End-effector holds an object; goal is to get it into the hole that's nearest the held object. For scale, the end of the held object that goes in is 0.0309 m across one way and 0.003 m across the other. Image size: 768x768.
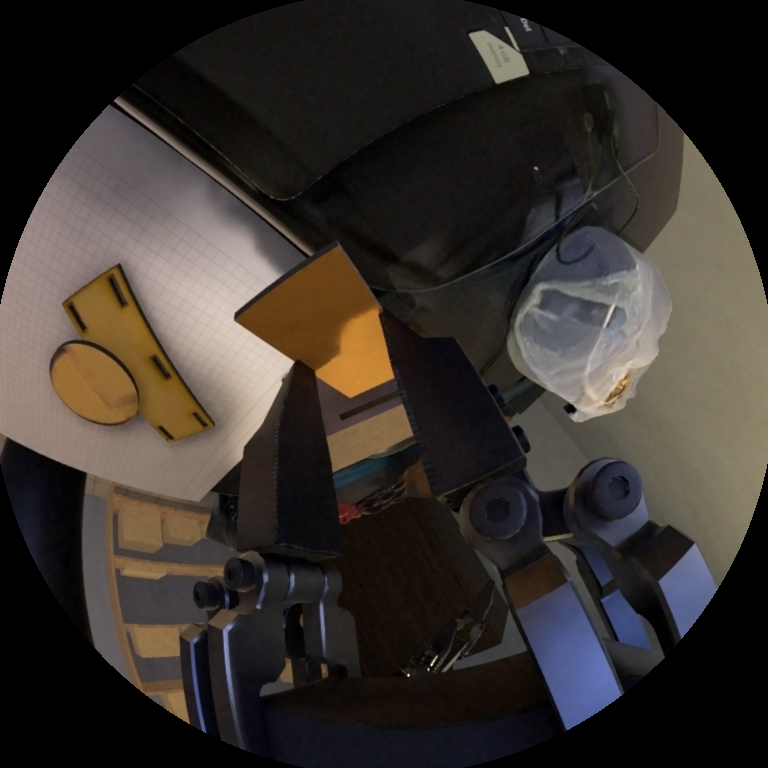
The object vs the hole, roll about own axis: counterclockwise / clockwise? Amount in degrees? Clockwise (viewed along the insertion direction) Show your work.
Across its leading end, its midline runs from (350, 396) to (416, 364)
Matched to the hole, that would run from (353, 402) to (412, 357)
So it's rolled about 13° clockwise
=> 13° clockwise
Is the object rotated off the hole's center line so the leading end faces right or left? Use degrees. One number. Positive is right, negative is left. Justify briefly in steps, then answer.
Leading end at (382, 380)
50 mm back along its center line: (309, 306)
If it were straight, that would be at (379, 263)
The difference has a component of 70.5 px left
At about 3.69 px/mm, that's 70.5 / 3.69 = 19.1 mm
Its back end leans asin(19.1 / 50) = 22° that way, so its leading end points right
=> +22
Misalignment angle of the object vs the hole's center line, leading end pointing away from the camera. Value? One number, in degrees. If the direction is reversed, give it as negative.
+15
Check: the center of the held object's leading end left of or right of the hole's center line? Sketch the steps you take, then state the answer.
Leading end at (382, 380), hole at (371, 404)
Gap along the axis ≈ 18.5 mm
Pushed straight in, it lands at (383, 407)
Its miss has a component of 12.1 px right
Scale that way ≈ 2.18 px/mm
Offset = 12.1 / 2.18 = 5.6 mm
=> right
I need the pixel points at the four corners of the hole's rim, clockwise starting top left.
(338, 414), (399, 389), (403, 394), (341, 420)
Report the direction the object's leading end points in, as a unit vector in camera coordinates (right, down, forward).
[0.38, 0.37, 0.85]
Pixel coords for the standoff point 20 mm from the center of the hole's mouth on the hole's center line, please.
(368, 375)
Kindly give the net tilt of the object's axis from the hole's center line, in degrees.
27
